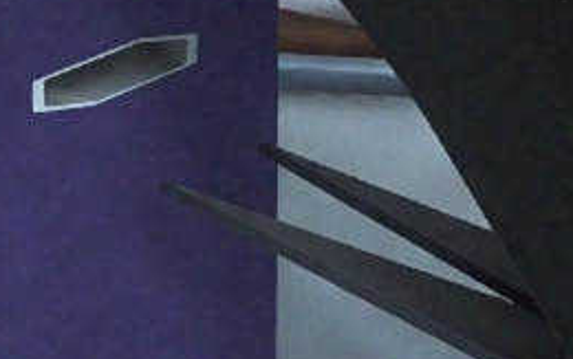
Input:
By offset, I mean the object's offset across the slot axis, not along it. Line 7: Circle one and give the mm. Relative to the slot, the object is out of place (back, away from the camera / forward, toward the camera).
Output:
Back, away from the camera, 9 mm
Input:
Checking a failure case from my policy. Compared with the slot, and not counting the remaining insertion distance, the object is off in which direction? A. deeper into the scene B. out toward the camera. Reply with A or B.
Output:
A
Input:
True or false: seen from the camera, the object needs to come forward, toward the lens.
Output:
True
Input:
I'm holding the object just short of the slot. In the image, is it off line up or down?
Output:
down
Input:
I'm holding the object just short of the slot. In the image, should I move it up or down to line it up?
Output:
up
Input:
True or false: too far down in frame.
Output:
True
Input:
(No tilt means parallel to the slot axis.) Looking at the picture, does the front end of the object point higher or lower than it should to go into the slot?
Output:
higher
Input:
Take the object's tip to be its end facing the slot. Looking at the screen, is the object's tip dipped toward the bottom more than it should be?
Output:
No
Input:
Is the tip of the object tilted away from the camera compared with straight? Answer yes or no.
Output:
no
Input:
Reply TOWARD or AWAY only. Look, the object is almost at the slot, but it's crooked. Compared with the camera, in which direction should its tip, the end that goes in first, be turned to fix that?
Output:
AWAY
